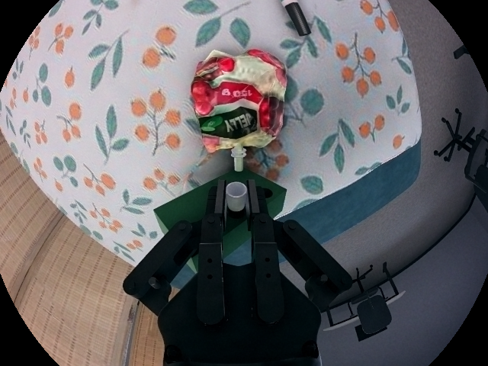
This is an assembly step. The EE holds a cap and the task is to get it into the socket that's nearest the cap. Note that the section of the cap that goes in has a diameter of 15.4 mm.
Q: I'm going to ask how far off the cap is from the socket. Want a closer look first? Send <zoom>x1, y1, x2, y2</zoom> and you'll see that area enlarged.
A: <zoom>190, 170, 290, 270</zoom>
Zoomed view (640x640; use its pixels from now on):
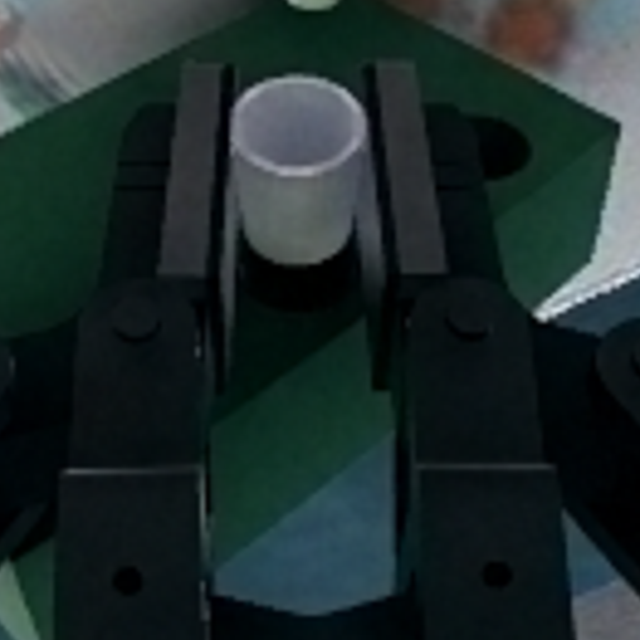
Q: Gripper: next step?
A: Swing the cap's back end 10° to the far side, pivoting on its leading end. Shift the cap 2.0 mm to the far side. Then slide it straight in.
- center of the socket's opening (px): (298, 268)
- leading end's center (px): (297, 227)
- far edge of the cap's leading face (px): (297, 185)
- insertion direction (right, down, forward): [-0.03, 0.82, 0.57]
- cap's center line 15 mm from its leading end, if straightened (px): (298, 137)
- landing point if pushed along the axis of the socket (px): (297, 278)
